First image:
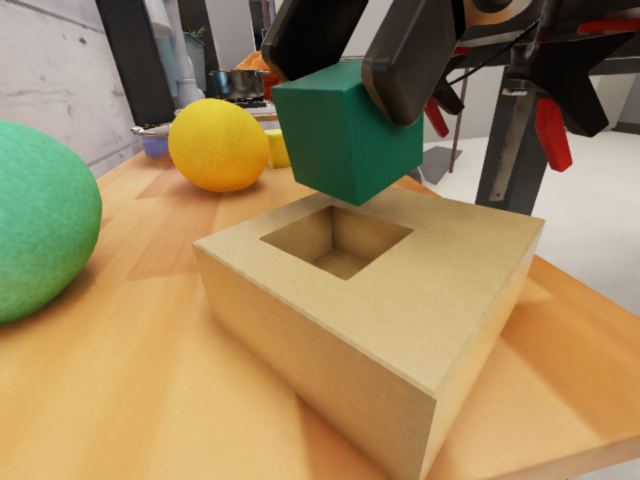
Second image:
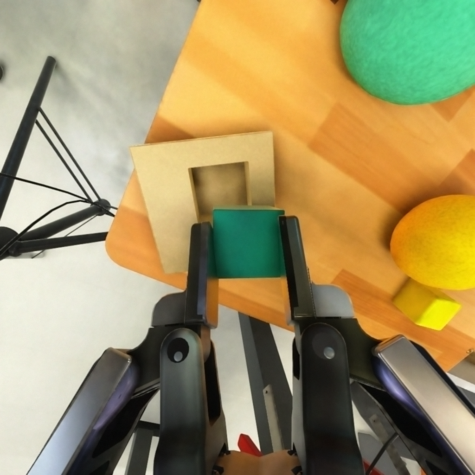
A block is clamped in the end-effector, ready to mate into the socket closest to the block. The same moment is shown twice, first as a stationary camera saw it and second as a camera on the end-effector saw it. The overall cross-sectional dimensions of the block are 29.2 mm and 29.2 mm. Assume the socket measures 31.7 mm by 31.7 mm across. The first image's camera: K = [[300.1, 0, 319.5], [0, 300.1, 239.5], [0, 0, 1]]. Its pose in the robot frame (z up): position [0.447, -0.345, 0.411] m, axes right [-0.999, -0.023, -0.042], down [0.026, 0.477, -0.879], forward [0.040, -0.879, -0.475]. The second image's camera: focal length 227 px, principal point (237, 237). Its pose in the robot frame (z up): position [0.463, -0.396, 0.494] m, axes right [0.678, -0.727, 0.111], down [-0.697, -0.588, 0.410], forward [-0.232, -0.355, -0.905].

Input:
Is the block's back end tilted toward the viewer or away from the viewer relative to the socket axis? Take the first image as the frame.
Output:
toward
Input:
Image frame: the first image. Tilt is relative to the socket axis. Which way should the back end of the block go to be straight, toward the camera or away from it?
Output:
Away from the camera, by 10°.
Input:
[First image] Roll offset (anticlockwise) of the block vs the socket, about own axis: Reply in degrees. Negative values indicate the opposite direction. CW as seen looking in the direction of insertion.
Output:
-8
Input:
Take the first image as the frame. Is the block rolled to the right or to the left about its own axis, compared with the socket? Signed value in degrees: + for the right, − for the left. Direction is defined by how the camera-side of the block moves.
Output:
-8
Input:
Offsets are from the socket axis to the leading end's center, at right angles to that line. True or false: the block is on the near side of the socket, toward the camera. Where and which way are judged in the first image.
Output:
False
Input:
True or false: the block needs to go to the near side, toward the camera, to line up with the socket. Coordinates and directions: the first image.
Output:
True
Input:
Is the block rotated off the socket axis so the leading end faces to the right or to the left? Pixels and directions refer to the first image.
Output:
right
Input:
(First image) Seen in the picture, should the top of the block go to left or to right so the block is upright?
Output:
right
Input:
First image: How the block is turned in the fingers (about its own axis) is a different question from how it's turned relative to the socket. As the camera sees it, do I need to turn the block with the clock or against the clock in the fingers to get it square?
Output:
against
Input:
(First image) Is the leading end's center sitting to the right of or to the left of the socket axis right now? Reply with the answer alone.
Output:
right
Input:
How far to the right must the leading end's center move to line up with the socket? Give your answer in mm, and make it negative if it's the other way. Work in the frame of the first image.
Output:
-6
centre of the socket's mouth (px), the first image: (336, 234)
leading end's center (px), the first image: (356, 173)
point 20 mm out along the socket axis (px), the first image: (335, 163)
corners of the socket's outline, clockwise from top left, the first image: (257, 238), (331, 204), (415, 229), (346, 281)
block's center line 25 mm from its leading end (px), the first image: (345, 89)
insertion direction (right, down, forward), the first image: [0.04, 0.88, 0.48]
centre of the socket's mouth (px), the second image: (222, 194)
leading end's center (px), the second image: (241, 232)
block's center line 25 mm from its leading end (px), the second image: (247, 243)
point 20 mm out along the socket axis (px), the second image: (224, 204)
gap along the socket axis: 12 mm
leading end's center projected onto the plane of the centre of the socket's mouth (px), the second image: (238, 224)
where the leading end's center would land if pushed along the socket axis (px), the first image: (356, 207)
